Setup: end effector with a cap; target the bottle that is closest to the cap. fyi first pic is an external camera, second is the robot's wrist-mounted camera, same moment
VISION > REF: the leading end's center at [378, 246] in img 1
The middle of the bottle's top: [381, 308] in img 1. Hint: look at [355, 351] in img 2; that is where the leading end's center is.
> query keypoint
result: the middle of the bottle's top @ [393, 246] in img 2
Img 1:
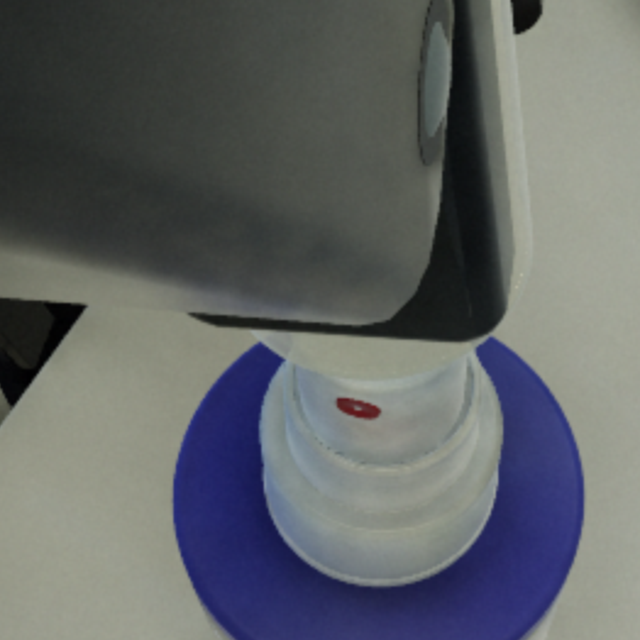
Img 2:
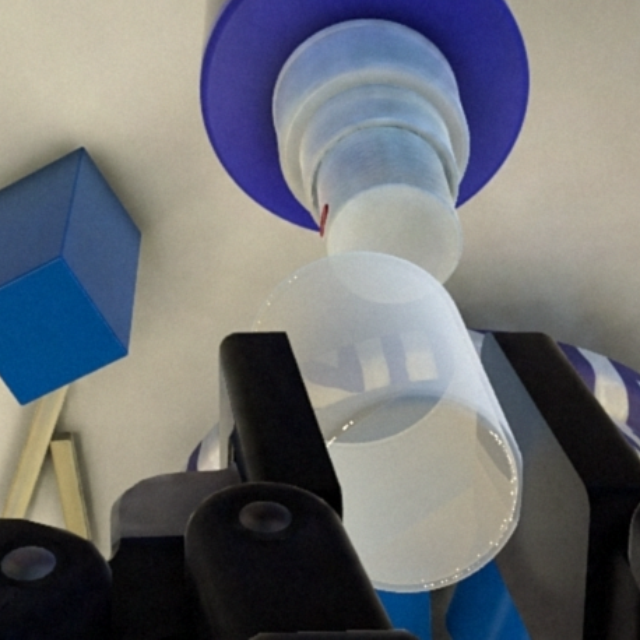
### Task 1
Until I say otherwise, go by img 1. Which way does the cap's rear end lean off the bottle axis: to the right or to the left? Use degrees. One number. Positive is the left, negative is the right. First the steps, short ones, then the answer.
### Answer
Leading end at [378, 246]
10 mm back along its center line: [365, 170]
If it were straight, that would be at [377, 184]
The difference has a component of 11.8 px to the left
At about 13.72 px/mm, that's 11.8 / 13.72 = 0.9 mm
Its rear end leans asin(0.9 / 10) = 5° that way, so its leading end points to the right
Answer: 5
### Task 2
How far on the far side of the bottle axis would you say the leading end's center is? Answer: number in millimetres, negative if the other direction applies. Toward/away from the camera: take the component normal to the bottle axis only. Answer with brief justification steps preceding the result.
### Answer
Img 1: leading end at [378, 246], bottle at [381, 308]
Img 2: leading end at [355, 351], bottle at [393, 246]
Let g be the gap along the axis, d the offset away from img 1's camera, and s the offset to the right in img 1
s ≈ -0.2 mm
In img 1 it looks 4.8 mm out along the axis: 0.43 g + 0.91 d = 4.8
In img 2 it looks -6.2 mm across the axis (right is positive): 1.0 d - 0.07 s = -6.2
Solving: g = 24.3 mm, d = -6.2 mm
Answer: -6.2
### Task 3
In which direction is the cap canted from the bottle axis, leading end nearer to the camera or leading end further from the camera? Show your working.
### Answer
Leading end at [378, 246]
10 mm back along its center line: [365, 170]
If it were straight, that would be at [377, 184]
The difference has a component of 13.9 px further from the camera
At about 11.93 px/mm, that's 13.9 / 11.93 = 1.2 mm
Its rear end leans asin(1.2 / 10) = 7° that way, so its leading end points nearer to the camera
Answer: nearer
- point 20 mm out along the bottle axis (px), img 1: [380, 205]
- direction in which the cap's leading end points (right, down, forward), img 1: [-0.03, 0.47, 0.88]
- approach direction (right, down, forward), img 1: [-0.12, 0.36, 0.92]
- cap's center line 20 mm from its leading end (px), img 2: [390, 438]
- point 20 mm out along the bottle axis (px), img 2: [408, 327]
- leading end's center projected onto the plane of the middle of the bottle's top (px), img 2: [343, 249]
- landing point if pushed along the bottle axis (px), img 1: [379, 369]
